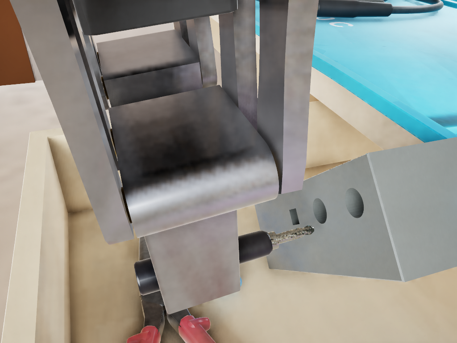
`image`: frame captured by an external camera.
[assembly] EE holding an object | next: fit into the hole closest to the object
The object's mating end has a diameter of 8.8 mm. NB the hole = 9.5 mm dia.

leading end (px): x=313, y=228
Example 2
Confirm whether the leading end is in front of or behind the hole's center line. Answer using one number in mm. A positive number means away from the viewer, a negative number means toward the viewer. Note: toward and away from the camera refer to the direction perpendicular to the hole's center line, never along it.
-3
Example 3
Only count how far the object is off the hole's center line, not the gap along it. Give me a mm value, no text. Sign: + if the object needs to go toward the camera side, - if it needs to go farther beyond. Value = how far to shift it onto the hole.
-3
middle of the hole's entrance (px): x=319, y=210
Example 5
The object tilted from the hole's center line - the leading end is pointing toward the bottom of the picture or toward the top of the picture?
up
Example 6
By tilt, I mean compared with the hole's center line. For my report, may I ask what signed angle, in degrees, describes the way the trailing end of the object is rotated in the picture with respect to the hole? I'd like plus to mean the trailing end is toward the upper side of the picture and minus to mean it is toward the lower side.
-2.6°
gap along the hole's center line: 6 mm
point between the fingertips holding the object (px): x=193, y=264
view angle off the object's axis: 66.7°
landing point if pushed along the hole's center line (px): x=327, y=225
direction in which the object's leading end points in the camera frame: [0.95, -0.22, 0.23]
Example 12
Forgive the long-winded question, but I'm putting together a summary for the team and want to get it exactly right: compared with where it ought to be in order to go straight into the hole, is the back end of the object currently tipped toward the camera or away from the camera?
Away
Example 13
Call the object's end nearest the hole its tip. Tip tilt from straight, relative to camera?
3.5° toward the camera.
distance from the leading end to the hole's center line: 6 mm
